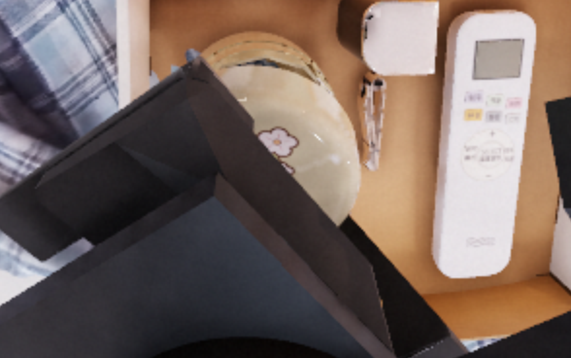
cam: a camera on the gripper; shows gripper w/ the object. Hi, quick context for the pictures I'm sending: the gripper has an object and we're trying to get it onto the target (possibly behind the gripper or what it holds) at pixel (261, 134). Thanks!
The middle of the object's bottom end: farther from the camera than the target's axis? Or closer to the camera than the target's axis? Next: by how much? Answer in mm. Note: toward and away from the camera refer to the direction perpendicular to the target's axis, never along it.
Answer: closer, 3.1 mm

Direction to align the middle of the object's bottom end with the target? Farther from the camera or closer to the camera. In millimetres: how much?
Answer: farther, 3.1 mm

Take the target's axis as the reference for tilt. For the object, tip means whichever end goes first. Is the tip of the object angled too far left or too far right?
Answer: Too far right

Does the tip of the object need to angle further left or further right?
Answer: Further left

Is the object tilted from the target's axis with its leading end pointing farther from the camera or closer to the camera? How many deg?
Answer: closer, 11.7°

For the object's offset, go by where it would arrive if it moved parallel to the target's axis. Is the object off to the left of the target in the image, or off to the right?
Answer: It's off to the left.
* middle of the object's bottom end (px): (256, 149)
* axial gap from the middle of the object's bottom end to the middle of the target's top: 18.9 mm
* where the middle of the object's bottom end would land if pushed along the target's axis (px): (252, 129)
